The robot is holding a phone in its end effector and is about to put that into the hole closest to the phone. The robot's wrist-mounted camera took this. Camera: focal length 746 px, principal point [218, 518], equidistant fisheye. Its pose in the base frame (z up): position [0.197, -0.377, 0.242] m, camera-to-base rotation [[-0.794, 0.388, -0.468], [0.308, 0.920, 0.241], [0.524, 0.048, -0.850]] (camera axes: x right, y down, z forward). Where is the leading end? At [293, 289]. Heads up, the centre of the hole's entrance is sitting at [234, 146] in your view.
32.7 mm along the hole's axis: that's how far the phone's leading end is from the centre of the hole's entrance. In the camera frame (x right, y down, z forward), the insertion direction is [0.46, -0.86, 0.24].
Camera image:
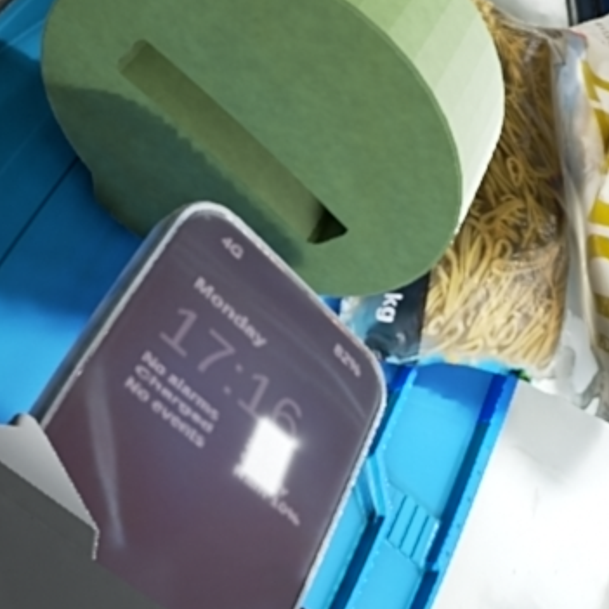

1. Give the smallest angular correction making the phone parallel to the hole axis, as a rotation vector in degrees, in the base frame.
[-4, 6, 2]
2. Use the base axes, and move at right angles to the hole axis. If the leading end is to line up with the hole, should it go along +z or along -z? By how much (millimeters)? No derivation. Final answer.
-z, 14.6 mm
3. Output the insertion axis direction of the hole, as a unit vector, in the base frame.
[-0.81, -0.59, 0.00]
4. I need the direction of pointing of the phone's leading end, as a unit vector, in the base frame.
[-0.82, -0.56, -0.12]
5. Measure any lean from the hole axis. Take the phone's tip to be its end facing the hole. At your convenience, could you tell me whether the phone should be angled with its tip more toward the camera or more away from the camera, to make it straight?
Toward
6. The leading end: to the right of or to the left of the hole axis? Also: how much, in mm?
right, 33.9 mm
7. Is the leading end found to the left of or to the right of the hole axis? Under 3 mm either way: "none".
right
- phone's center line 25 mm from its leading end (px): [254, 361]
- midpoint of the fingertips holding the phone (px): [156, 541]
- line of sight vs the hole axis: 51 degrees
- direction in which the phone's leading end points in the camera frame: [0.42, -0.84, 0.35]
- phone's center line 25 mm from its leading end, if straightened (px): [249, 365]
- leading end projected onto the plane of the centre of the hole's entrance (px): [342, 205]
